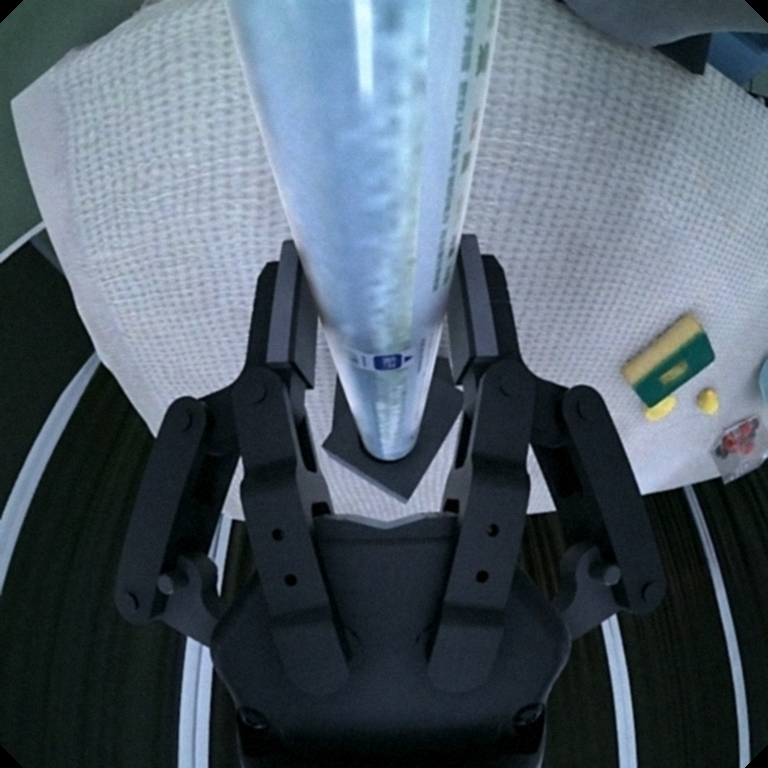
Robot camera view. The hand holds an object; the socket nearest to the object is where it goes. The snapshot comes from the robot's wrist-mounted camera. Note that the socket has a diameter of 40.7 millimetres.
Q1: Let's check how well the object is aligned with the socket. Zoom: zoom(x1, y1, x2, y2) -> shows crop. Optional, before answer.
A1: zoom(310, 340, 500, 530)
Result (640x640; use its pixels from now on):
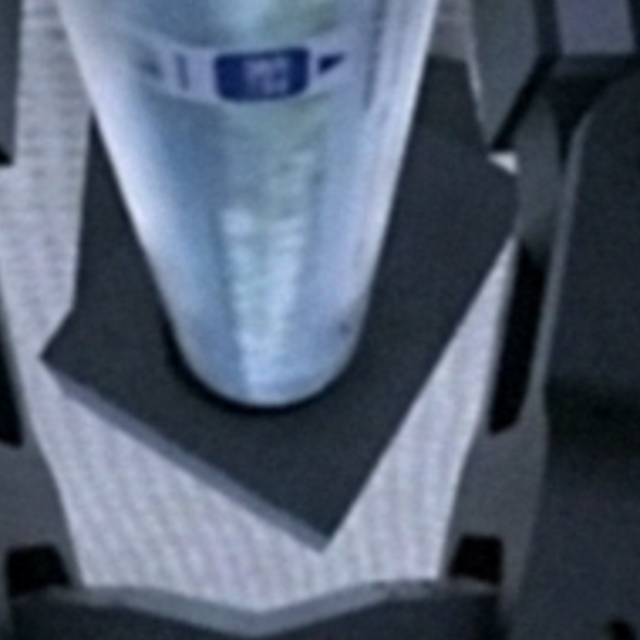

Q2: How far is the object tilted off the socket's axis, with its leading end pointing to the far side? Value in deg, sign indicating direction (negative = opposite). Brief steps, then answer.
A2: If it were straight, the object would be seen about 15° from end-on
It's seen about 15° from end-on
Its back end leans 15 - 15 = 0°
Final answer: 0

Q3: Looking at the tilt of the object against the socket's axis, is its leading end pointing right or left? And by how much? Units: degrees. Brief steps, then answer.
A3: Leading end at [267, 314]
50 mm back along its center line: [263, 236]
If it were straight, that would be at [270, 232]
The difference has a component of 7.1 px left
At about 6.15 px/mm, that's 7.1 / 6.15 = 1.2 mm
Its back end leans asin(1.2 / 50) = 1° that way, so its leading end points right
Final answer: 1 deg right
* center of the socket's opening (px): [256, 319]
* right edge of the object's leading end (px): [361, 315]
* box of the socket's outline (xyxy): [157, 225, 355, 417]
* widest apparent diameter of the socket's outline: 199 px
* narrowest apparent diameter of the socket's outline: 190 px
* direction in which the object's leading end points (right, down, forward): [0.03, 0.38, 0.92]
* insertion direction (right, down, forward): [0.01, 0.39, 0.92]
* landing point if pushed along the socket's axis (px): [267, 318]
